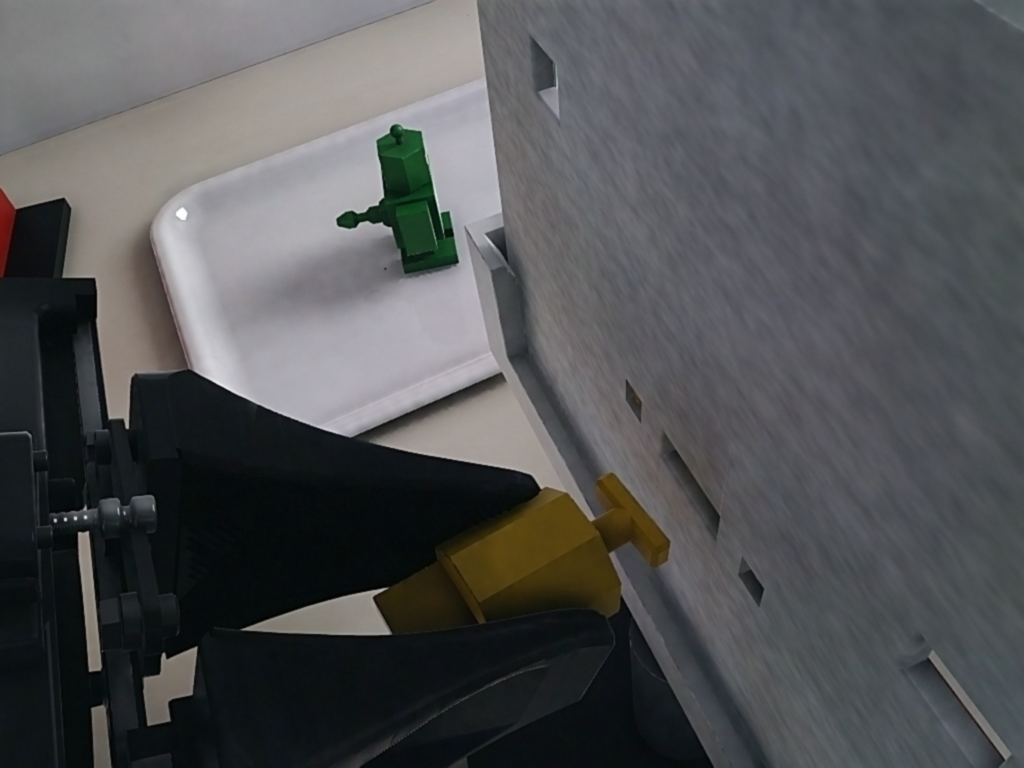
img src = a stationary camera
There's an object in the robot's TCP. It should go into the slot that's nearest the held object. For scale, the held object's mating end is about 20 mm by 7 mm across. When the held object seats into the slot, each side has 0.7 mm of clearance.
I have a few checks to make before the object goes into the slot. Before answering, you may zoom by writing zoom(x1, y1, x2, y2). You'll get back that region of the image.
zoom(400, 180, 880, 660)
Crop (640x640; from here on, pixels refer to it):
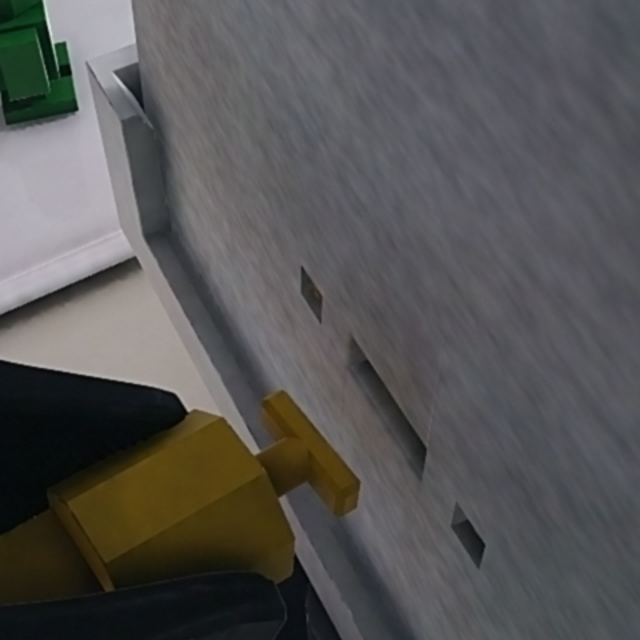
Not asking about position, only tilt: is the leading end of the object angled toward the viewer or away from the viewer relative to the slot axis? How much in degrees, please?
5.7° away
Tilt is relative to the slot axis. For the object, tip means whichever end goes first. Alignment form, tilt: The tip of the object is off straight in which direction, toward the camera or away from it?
The tip is off straight by 5.7° away from the camera.
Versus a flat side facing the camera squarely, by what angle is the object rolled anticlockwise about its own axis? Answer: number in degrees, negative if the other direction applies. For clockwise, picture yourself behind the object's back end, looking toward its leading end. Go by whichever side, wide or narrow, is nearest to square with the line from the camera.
25.1
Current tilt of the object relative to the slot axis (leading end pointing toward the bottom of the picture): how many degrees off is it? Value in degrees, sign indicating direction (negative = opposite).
-7.3
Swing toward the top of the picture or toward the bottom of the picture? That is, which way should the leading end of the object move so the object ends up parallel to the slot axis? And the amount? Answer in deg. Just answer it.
7.3° down
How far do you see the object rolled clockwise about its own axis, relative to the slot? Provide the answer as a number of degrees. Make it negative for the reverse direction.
1.2
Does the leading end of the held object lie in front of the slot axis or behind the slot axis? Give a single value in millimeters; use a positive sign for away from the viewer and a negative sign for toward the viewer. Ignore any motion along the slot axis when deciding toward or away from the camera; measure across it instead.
3.3
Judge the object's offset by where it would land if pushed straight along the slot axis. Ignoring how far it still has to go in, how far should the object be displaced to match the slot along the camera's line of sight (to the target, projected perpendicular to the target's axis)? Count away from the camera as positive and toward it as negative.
-3.3 mm
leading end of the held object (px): (321, 444)
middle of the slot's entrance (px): (383, 405)
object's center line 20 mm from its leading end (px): (206, 511)
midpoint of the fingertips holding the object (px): (198, 534)
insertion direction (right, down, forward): [0.92, -0.34, 0.18]
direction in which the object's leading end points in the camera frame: [0.86, -0.43, 0.30]
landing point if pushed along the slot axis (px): (382, 420)
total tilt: 9.2°
